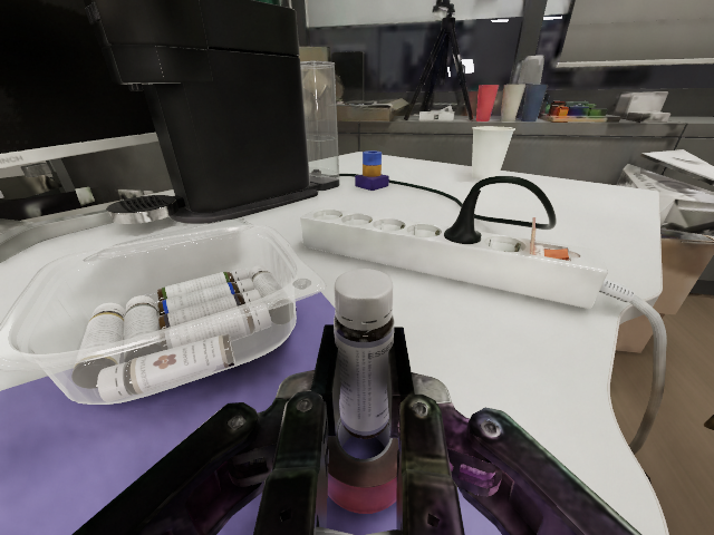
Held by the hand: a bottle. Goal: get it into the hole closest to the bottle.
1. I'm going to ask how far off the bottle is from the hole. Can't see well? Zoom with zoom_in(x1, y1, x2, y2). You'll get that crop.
zoom_in(180, 235, 480, 535)
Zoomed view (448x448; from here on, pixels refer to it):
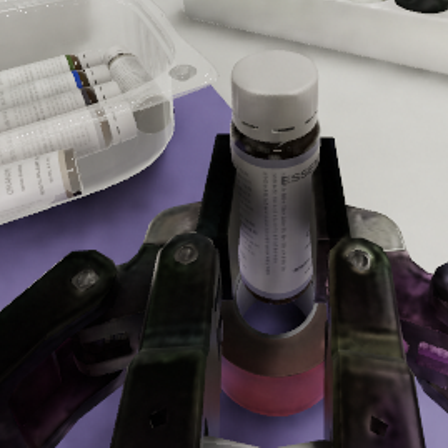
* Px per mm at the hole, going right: 2.9
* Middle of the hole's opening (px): (275, 293)

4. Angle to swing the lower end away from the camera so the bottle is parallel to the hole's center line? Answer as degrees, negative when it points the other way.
0

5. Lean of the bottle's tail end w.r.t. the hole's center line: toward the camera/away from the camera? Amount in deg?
0°

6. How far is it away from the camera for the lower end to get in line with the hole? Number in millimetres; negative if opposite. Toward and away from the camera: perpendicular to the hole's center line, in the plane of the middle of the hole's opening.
+1.7

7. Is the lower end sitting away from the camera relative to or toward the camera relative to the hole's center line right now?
Toward
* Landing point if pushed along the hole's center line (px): (276, 298)
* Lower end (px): (276, 271)
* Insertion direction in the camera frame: [0.01, 0.87, 0.49]
